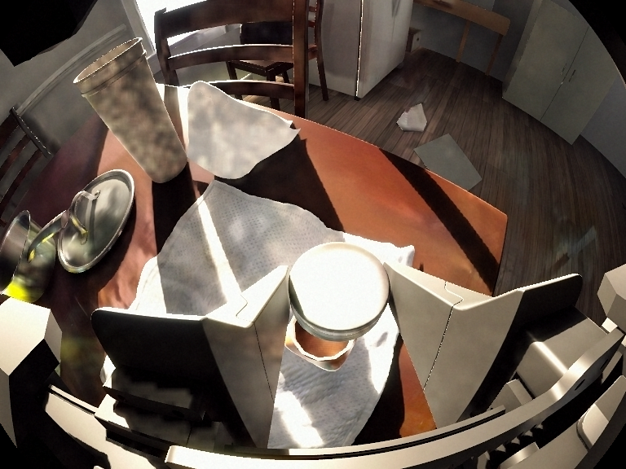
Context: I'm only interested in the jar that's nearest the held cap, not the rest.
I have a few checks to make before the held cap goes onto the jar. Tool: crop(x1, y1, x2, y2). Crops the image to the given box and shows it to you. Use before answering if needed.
crop(250, 230, 440, 420)
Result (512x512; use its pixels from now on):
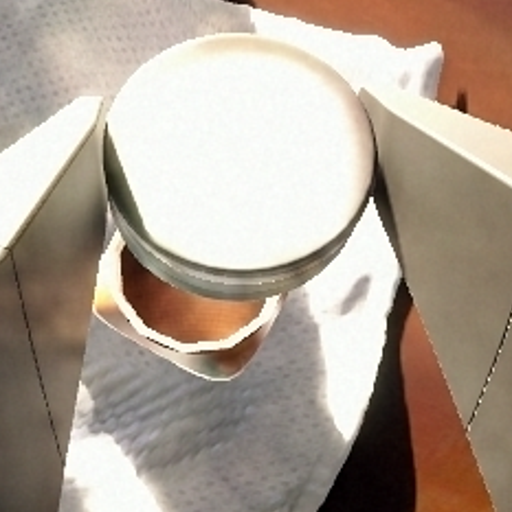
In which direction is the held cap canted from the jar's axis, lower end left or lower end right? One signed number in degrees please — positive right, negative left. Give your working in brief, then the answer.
Lower end at [235, 178]
10 mm back along its center line: [240, 150]
If it were straight, that would be at [239, 162]
The difference has a component of 1.9 px right
At about 6.64 px/mm, that's 1.9 / 6.64 = 0.3 mm
Its top leans asin(0.3 / 10) = 2° that way, so its lower end points left
Answer: -2
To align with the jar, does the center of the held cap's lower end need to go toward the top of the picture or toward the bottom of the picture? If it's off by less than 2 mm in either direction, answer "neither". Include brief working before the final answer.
Lower end at [235, 178], jar at [197, 263]
Gap along the axis ≈ 26.9 mm
Pushed straight on, it lands at [228, 209]
Its miss has a component of 53.2 px toward the top of the picture
Scale that way ≈ 4.87 px/mm
Offset = 53.2 / 4.87 = 10.9 mm
Answer: Down
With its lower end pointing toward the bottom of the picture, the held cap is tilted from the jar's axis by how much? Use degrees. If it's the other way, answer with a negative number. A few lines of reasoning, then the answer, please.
Lower end at [235, 178]
10 mm back along its center line: [240, 150]
If it were straight, that would be at [239, 162]
The difference has a component of 12.4 px toward the top of the picture
At about 6.35 px/mm, that's 12.4 / 6.35 = 2.0 mm
Its top leans asin(2.0 / 10) = 12° that way, so its lower end points toward the bottom of the picture
Answer: 12
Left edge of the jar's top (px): [106, 263]
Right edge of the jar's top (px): [288, 260]
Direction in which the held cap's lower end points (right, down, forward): [0.01, 0.63, 0.78]
